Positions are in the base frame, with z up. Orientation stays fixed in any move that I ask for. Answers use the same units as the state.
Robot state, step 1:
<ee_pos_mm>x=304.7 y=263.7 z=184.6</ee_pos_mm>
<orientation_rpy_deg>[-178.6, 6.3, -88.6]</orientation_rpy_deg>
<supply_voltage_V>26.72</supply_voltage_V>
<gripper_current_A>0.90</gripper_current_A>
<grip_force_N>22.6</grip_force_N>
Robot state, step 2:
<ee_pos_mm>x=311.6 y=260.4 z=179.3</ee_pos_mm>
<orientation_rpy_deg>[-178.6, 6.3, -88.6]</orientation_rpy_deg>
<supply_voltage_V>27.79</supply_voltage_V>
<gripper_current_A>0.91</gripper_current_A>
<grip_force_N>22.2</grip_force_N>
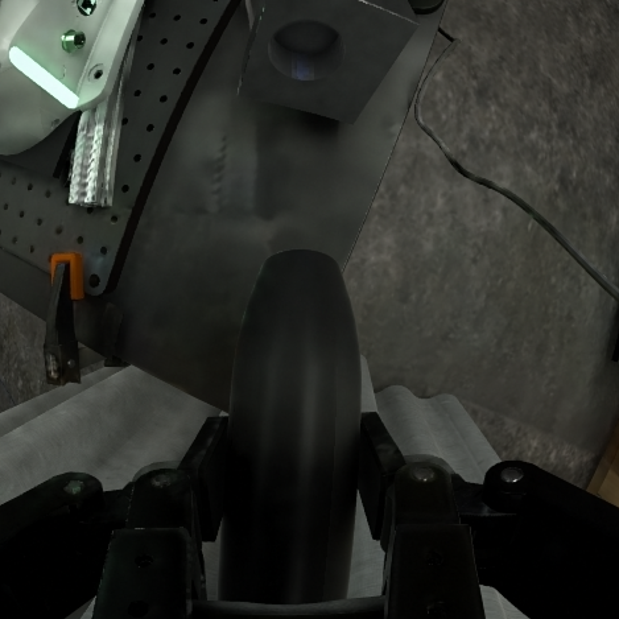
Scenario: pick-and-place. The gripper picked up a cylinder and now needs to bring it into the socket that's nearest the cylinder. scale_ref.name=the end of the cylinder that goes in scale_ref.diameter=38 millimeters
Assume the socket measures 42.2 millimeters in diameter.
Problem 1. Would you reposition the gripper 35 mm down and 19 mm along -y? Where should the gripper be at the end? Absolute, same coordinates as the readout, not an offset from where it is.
x=311.6 y=241.4 z=144.3
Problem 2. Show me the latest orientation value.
[-178.6, 6.3, -88.6]
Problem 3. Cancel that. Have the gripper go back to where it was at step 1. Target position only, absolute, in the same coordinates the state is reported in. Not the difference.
x=304.7 y=263.7 z=184.6
